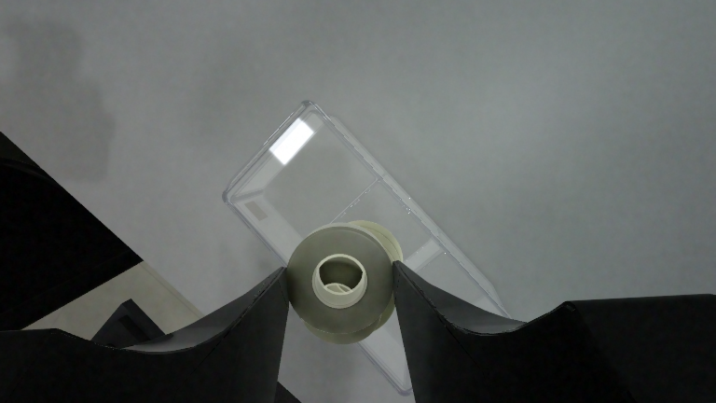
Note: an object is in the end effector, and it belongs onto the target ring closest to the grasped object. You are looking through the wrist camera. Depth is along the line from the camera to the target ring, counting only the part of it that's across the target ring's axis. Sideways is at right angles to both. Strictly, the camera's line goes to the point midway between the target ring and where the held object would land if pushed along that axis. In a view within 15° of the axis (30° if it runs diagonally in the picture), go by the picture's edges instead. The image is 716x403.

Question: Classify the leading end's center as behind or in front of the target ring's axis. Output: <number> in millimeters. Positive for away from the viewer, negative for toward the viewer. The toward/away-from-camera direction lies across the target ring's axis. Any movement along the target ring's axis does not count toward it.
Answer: -21.5
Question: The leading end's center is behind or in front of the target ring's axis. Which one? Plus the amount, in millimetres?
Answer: 21.5 mm in front
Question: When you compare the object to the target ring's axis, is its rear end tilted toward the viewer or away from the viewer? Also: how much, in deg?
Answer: 13 deg toward
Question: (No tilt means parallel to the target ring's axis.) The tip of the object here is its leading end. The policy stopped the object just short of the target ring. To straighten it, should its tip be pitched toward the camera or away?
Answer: Its tip should be pitched toward the camera.
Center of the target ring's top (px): (336, 304)
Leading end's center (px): (340, 270)
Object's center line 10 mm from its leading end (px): (340, 276)
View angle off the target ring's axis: 31 deg
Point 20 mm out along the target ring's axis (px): (326, 325)
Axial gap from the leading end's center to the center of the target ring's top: 7.6 mm
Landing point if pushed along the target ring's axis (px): (344, 265)
